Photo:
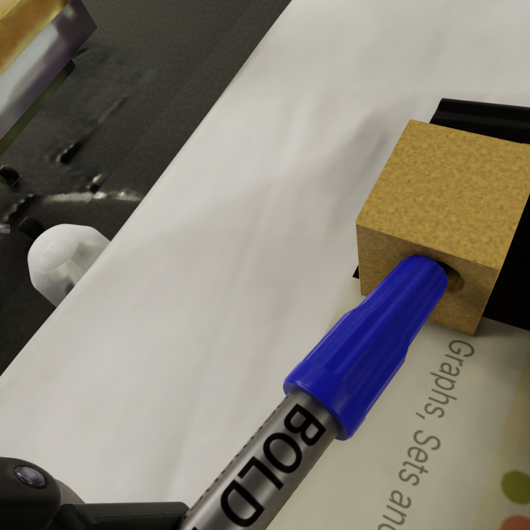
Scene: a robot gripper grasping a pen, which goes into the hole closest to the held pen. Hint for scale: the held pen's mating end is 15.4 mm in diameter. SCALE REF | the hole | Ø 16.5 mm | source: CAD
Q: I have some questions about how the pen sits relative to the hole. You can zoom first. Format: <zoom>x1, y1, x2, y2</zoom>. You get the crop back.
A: <zoom>220, 140, 530, 450</zoom>
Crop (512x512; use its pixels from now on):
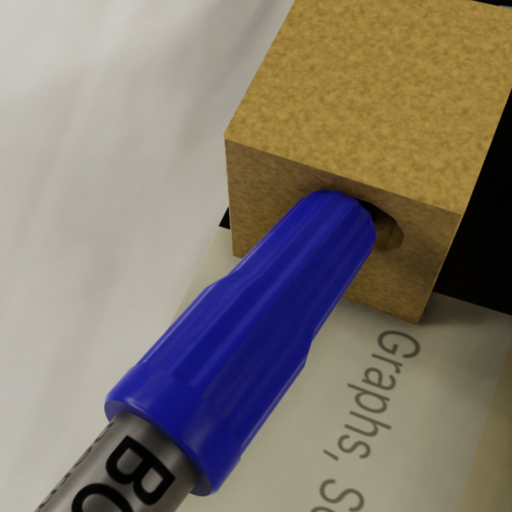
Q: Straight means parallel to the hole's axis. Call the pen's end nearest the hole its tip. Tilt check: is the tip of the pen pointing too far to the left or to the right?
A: right
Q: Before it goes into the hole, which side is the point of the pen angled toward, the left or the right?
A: It's angled toward the right.
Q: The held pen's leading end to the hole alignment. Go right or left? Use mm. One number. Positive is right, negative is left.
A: 2.0
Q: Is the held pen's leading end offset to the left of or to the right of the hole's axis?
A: Left
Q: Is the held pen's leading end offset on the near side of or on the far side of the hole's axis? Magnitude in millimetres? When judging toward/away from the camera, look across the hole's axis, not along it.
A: Near side, 3.5 mm
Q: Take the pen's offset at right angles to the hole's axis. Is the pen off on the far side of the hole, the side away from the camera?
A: No
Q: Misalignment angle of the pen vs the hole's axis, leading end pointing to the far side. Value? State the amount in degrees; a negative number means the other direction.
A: 9
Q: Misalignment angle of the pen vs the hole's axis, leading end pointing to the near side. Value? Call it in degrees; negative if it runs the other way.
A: -9
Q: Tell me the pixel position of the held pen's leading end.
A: [341, 217]
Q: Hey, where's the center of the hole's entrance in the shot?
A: [352, 223]
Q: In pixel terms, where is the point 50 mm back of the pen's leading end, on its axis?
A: [156, 448]
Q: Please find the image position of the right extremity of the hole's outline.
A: [402, 243]
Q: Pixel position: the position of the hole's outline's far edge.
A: [342, 244]
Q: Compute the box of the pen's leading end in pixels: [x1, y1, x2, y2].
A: [305, 185, 380, 248]
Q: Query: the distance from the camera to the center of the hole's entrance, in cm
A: 14.4 cm
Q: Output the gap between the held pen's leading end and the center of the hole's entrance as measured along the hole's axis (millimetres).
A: 1.6 mm
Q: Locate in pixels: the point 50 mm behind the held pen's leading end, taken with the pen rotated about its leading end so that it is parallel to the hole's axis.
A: [214, 502]
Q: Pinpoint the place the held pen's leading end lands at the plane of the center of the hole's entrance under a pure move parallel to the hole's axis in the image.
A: [345, 209]
